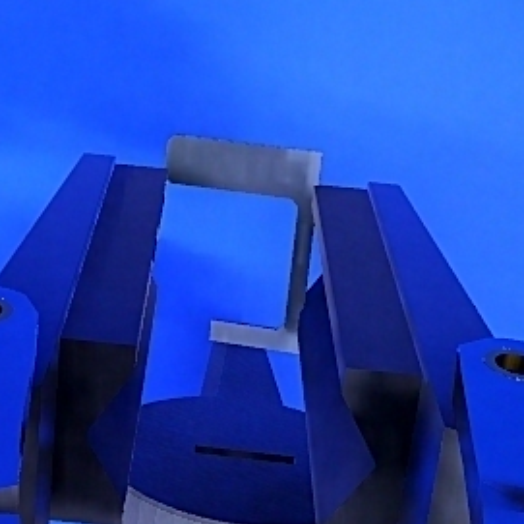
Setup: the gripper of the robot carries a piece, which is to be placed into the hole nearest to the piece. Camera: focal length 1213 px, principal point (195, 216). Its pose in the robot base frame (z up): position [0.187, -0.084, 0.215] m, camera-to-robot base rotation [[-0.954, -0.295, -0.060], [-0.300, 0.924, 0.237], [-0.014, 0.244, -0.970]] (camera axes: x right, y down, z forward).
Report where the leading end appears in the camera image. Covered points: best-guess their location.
(254, 346)
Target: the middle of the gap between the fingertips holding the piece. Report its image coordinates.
(233, 250)
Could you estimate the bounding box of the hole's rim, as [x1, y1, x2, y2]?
[194, 445, 295, 464]
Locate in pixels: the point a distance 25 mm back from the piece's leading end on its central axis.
(273, 174)
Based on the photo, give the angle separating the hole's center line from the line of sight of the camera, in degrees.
65°
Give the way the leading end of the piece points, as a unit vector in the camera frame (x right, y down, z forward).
[-0.10, 0.98, 0.17]
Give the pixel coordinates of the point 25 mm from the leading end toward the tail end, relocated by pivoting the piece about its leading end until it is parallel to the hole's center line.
(277, 177)
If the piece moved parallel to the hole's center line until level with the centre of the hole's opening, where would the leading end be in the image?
(241, 440)
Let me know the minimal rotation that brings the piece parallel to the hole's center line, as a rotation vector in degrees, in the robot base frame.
[-4, -1, -1]
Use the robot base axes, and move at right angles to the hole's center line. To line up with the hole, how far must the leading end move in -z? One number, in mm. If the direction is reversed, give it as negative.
-5
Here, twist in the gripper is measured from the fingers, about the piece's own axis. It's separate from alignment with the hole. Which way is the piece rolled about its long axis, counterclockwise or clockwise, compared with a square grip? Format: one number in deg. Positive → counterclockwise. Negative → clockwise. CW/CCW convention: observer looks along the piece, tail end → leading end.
-11
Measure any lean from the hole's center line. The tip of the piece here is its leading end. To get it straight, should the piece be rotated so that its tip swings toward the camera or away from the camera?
Away from the camera
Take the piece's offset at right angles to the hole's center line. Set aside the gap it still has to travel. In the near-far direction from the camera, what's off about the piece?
It's too far from the camera.
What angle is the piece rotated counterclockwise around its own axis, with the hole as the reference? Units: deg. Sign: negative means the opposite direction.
-11
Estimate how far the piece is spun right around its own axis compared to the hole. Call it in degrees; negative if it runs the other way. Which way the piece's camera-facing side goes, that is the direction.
-11
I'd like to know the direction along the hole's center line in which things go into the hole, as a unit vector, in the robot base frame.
[-0.19, 0.98, 0.00]
